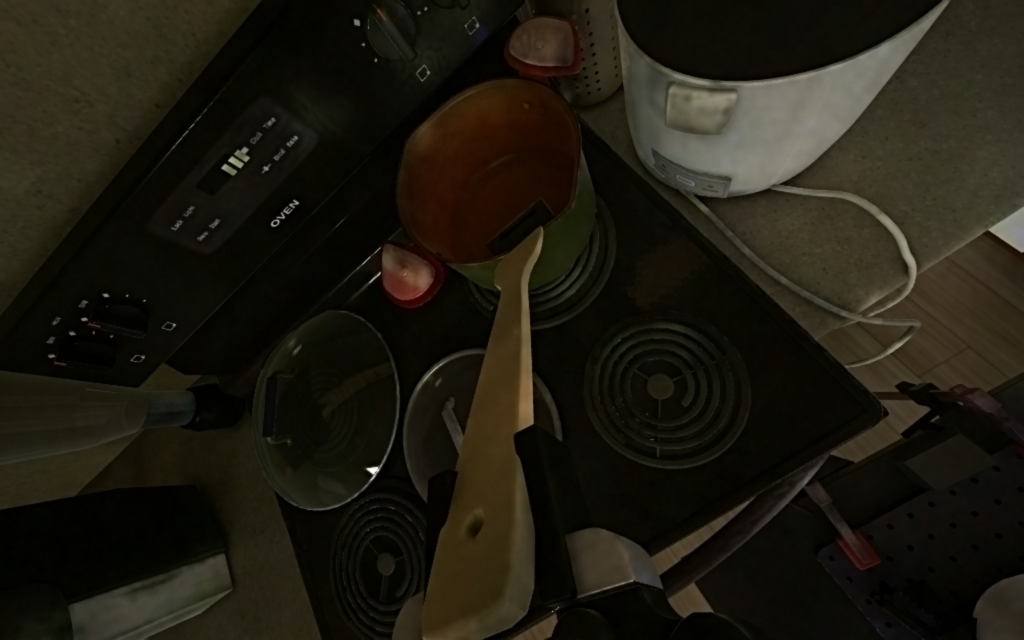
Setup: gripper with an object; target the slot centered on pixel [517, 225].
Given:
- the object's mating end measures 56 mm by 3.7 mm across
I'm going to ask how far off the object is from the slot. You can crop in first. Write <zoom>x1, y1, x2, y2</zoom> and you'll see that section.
<zoom>430, 160, 630, 360</zoom>
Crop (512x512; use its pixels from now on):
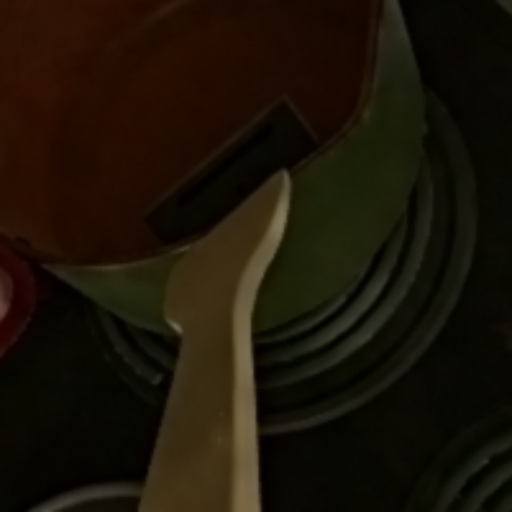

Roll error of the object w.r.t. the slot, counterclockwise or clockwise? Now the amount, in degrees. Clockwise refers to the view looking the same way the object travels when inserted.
Counterclockwise, 3°

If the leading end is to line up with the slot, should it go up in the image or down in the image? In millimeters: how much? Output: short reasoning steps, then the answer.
Leading end at (229, 217), slot at (223, 166)
Gap along the axis ≈ 88.3 mm
Pushed straight in, it lands at (239, 175)
Its miss has a component of 8.1 px down in the image
Scale that way ≈ 2.19 px/mm
Offset = 8.1 / 2.19 = 3.7 mm
Answer: Up, 3.7 mm

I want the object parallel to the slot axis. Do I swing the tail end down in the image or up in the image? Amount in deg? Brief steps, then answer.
Leading end at (229, 217)
50 mm back along its center line: (224, 254)
If it were straight, that would be at (221, 251)
The difference has a component of 3.1 px down in the image
At about 3.01 px/mm, that's 3.1 / 3.01 = 1.0 mm
Its tail end leans asin(1.0 / 50) = 1° that way, so its leading end points up in the image
Answer: Up, 1°

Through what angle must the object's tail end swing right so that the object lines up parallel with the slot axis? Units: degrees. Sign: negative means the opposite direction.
-1

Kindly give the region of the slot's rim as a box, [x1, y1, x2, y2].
[174, 123, 274, 208]

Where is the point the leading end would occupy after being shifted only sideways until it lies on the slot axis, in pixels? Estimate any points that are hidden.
(209, 206)
